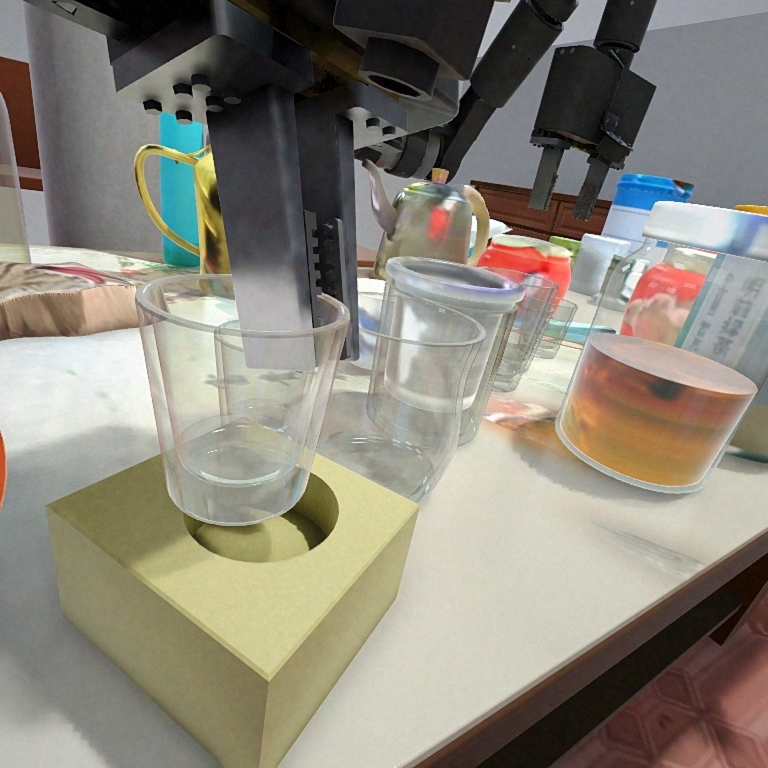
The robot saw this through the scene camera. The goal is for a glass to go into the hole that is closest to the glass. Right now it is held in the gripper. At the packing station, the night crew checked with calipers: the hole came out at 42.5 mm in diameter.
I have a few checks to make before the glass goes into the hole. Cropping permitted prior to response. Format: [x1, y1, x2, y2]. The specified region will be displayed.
[60, 240, 460, 640]
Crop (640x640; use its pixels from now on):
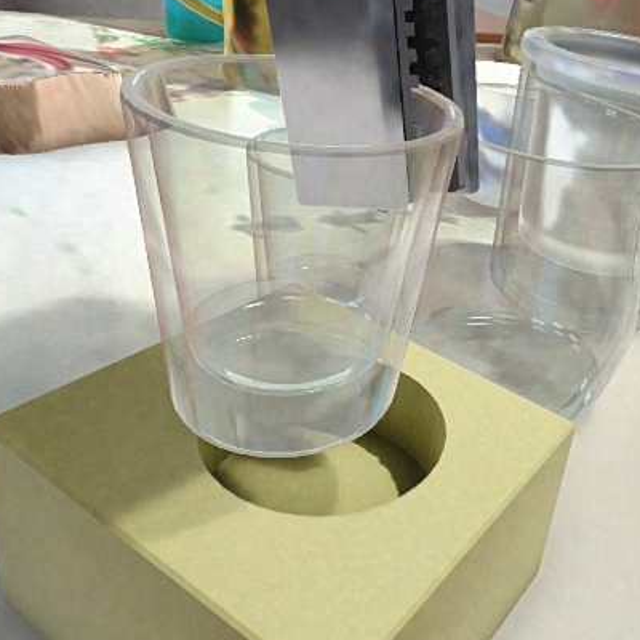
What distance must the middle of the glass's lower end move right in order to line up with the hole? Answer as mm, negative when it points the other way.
7.2
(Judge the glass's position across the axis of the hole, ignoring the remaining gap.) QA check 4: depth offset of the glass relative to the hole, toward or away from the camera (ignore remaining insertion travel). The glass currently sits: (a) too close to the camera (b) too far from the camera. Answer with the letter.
b
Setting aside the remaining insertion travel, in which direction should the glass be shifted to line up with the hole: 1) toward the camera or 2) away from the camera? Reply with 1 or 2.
1
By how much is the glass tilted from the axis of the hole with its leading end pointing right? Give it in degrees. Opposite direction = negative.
0.2
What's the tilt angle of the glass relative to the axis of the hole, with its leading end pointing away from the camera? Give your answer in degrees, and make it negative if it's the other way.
-0.1
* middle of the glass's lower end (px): [287, 387]
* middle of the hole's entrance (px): [327, 423]
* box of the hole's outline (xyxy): [197, 354, 446, 516]
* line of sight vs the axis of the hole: 50.1 deg
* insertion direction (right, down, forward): [-0.17, 0.90, 0.40]
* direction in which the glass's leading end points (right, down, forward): [-0.17, 0.90, 0.40]
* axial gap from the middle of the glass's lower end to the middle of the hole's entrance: 3.5 mm
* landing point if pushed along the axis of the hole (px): [287, 403]
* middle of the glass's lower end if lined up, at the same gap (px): [328, 408]
